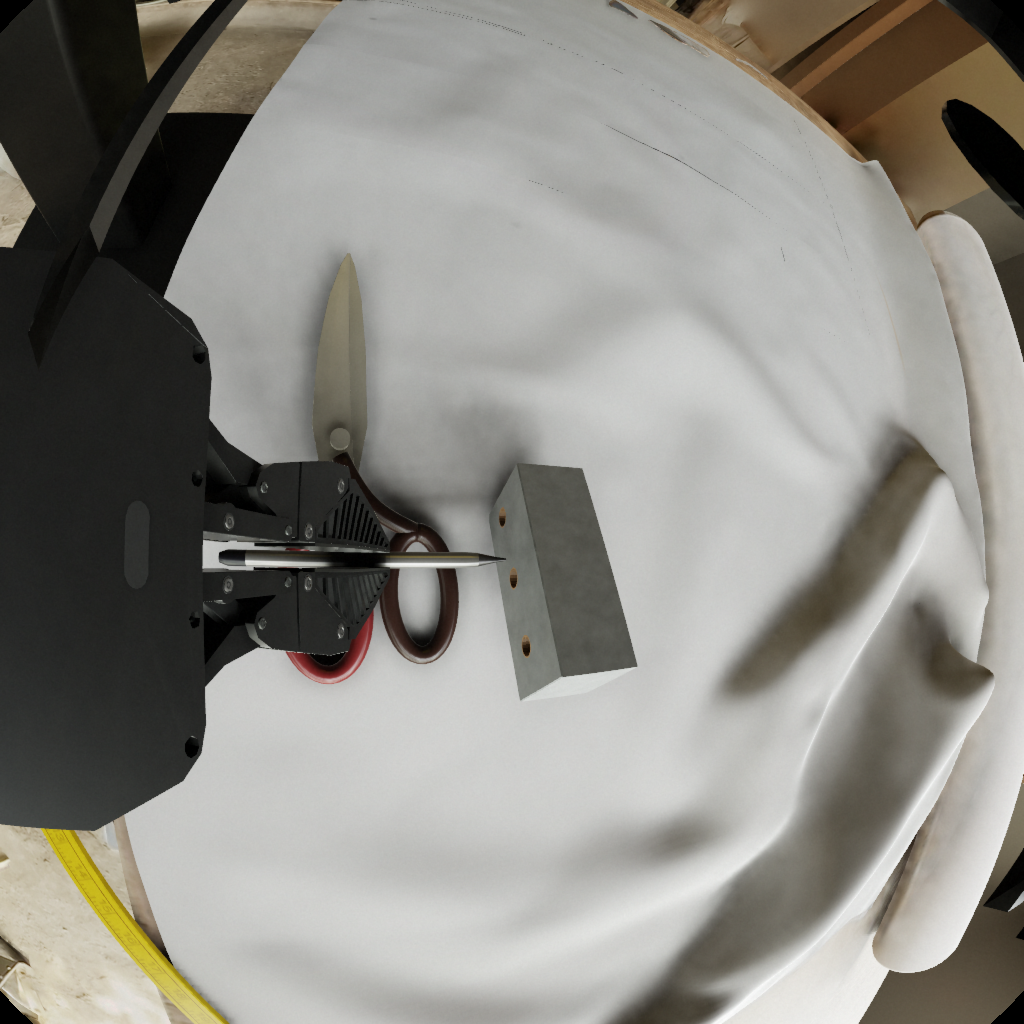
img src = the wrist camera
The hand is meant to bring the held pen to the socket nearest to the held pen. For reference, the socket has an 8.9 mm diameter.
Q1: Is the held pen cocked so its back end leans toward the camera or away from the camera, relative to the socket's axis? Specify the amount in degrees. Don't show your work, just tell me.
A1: Away, 3°
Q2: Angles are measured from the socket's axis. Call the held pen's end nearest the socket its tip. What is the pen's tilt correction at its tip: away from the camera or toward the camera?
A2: The tip needs 3° away from the camera.
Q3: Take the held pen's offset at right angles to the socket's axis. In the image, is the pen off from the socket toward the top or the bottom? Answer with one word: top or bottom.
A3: top
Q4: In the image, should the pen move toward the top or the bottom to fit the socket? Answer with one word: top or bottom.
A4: bottom
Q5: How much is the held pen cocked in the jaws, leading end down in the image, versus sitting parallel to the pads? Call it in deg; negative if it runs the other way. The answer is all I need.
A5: 0
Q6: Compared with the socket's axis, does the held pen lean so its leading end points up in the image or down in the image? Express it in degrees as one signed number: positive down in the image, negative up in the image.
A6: -1
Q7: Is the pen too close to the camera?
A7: No.
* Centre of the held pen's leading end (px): [506, 559]
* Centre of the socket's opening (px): [513, 578]
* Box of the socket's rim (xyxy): [510, 568, 517, 588]
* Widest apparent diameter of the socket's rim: 19 px
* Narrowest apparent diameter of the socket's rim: 7 px
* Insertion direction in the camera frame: [0.93, 0.03, 0.36]
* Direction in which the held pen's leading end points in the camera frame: [0.95, 0.02, 0.31]
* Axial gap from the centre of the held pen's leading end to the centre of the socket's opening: 1.8 mm
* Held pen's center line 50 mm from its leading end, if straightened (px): [399, 558]
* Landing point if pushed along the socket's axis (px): [509, 559]
